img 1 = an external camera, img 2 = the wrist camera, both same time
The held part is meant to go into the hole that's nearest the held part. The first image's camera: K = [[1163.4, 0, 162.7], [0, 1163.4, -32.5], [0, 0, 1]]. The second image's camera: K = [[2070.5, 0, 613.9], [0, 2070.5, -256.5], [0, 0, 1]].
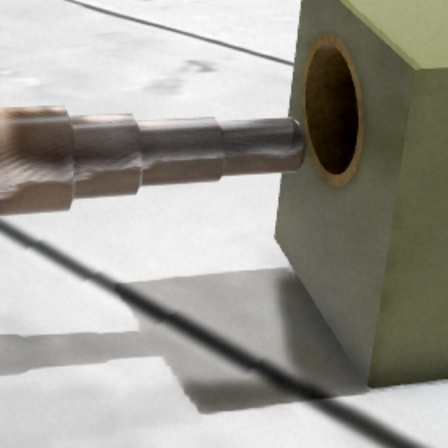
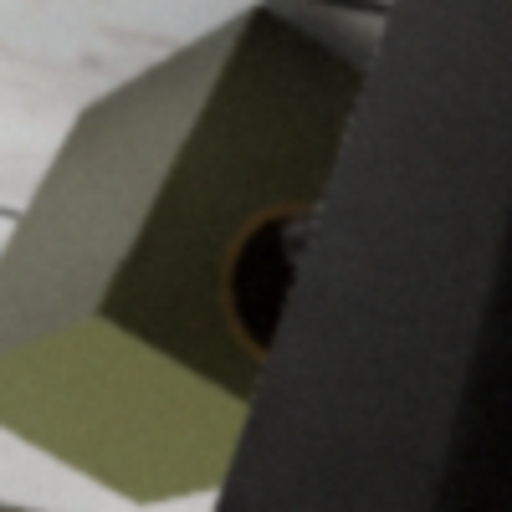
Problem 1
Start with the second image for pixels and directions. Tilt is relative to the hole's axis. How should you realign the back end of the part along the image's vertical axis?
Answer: Tilt it up

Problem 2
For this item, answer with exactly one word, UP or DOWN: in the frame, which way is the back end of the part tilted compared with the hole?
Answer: DOWN

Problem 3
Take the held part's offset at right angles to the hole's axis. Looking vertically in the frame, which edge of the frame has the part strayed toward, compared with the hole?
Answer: The top edge

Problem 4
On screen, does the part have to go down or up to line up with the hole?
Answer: Down

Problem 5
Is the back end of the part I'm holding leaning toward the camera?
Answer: No.

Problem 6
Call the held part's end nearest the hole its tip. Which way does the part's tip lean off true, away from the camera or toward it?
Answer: Toward
